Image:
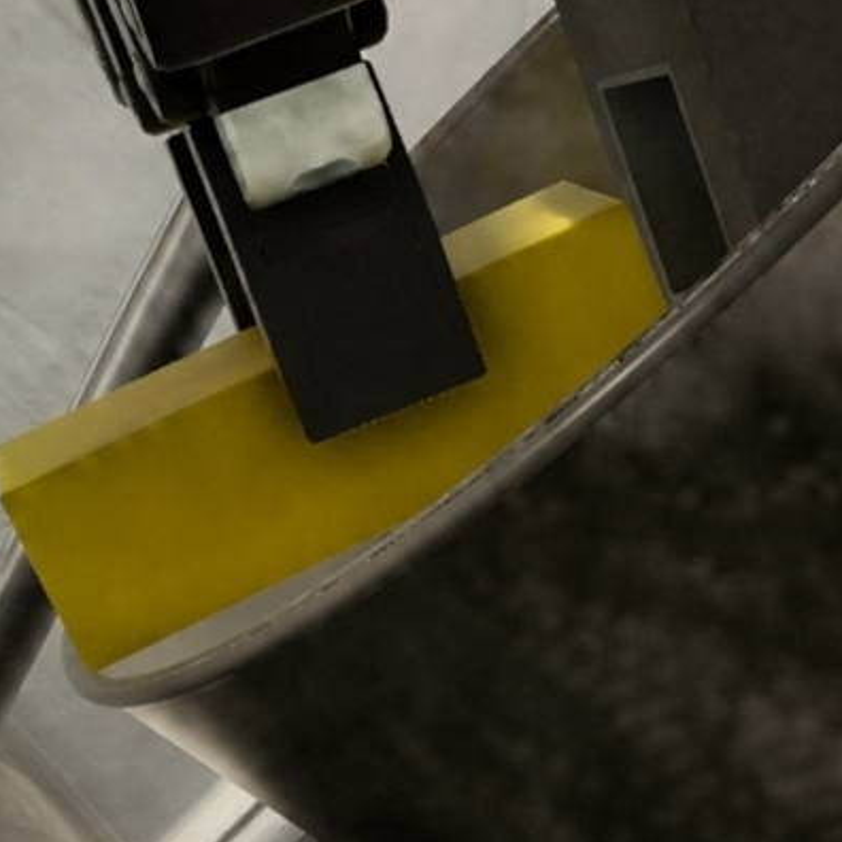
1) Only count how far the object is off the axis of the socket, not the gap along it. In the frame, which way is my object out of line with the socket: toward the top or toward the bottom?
bottom

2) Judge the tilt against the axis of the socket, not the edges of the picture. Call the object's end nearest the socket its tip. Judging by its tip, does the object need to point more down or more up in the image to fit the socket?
down

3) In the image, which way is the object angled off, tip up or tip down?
Tip up

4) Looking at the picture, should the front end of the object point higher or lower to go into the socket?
lower
